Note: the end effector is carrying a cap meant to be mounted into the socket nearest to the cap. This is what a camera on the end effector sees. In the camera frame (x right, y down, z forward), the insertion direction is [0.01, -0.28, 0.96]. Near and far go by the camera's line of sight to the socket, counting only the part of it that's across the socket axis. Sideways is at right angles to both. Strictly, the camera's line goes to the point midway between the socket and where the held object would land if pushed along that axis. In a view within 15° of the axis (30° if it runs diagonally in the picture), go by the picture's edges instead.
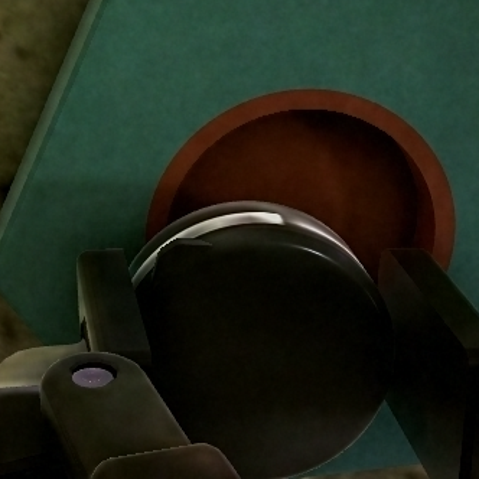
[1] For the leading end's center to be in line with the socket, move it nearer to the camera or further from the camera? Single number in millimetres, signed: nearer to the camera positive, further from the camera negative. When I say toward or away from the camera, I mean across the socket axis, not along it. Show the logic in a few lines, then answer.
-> Leading end at (241, 321), socket at (299, 238)
Gap along the axis ≈ 6.4 mm
Pushed straight in, it lands at (235, 304)
Its miss has a component of 34.8 px further from the camera
Scale that way ≈ 5.76 px/mm
Offset = 34.8 / 5.76 = 6.0 mm
Answer: +6.0
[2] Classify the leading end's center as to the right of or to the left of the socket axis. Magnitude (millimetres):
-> 13.5 mm left
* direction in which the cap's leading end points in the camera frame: [0.01, -0.26, 0.97]
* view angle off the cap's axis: 26 degrees
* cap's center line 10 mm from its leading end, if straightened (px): (252, 352)
